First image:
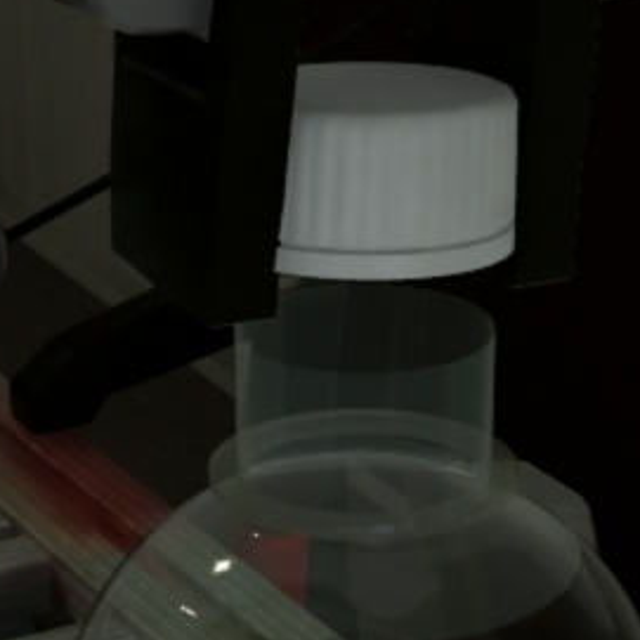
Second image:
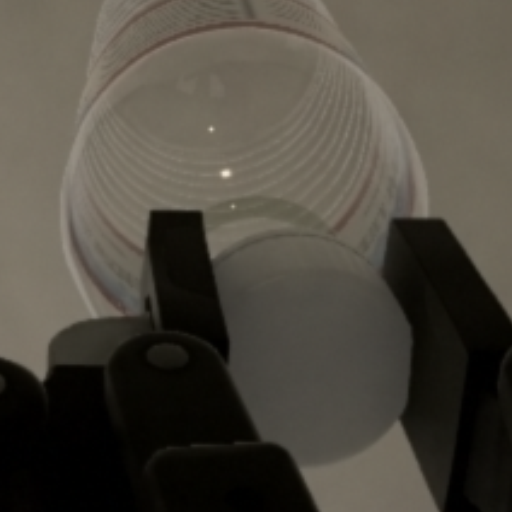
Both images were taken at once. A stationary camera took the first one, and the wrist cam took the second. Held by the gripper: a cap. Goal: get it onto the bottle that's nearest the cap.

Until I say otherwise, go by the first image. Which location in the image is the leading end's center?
[363, 242]

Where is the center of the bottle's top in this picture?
[363, 463]

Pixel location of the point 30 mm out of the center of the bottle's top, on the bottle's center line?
[364, 159]

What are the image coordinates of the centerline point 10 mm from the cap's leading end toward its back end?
[365, 137]

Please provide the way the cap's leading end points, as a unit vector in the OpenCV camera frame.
[0.00, 0.95, 0.32]

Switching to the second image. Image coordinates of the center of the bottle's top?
[255, 292]

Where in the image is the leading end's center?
[286, 327]

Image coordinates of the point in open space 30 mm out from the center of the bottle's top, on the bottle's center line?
[273, 386]

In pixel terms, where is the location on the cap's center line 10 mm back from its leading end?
[299, 356]

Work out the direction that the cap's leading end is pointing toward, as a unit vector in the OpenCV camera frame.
[0.00, -0.29, 0.96]

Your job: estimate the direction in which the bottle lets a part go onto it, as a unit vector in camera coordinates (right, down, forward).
[0.06, -0.34, 0.94]

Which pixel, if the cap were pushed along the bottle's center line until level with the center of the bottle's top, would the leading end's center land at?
[272, 268]

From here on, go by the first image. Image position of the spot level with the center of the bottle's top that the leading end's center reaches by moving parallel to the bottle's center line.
[362, 444]

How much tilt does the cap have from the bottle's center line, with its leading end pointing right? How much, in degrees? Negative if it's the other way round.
-1.1

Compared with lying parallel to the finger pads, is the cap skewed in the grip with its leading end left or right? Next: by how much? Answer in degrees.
0.2 deg left

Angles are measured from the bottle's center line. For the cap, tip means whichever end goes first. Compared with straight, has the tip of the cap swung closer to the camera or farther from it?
closer

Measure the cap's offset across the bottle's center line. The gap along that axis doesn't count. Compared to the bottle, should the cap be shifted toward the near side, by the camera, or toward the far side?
Toward the near side, 4.6 mm.

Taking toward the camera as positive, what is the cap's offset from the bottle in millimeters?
-4.6 mm
